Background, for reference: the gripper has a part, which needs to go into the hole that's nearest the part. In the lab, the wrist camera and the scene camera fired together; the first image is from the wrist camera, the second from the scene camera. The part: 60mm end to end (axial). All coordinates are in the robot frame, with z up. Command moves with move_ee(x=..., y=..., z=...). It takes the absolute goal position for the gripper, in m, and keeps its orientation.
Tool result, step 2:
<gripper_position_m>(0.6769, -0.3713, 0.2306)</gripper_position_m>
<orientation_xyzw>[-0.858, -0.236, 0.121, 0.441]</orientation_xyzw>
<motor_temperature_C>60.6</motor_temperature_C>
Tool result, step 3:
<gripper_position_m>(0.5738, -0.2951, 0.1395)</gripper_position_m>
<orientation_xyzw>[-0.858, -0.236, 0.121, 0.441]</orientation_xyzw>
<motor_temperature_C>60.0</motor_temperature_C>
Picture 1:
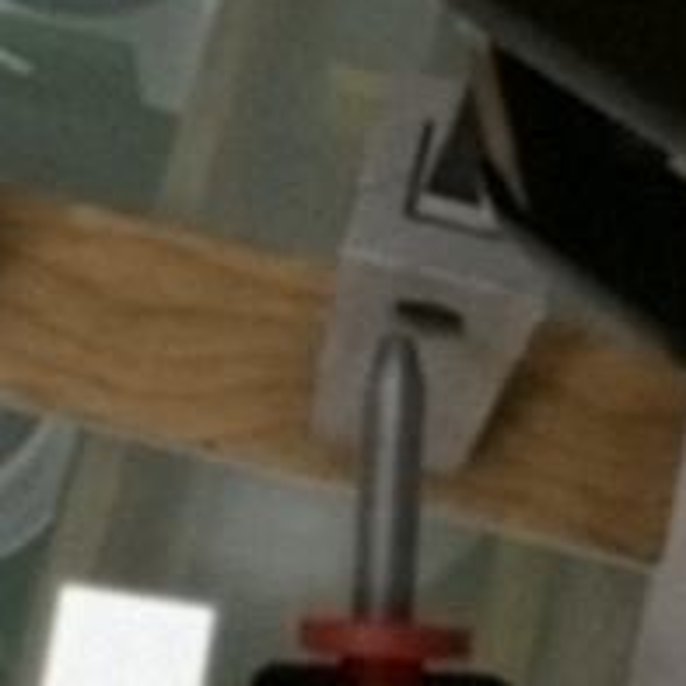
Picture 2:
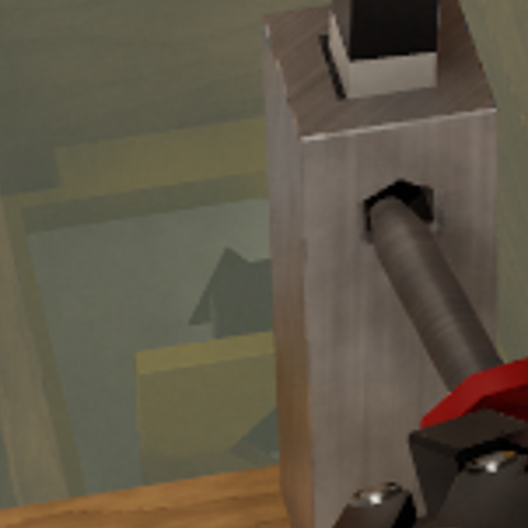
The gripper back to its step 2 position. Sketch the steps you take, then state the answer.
Now at (0.5738, -0.2951, 0.1395)
Move by (0.1031, -0.0762, 0.0911)
x: 0.5738 + 0.1031 = 0.6769
y: -0.2951 - 0.0762 = -0.3713
z: 0.1395 + 0.0911 = 0.2306
Answer: move_ee(x=0.6769, y=-0.3713, z=0.2306)
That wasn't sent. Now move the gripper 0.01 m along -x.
move_ee(x=0.5638, y=-0.2951, z=0.1395)
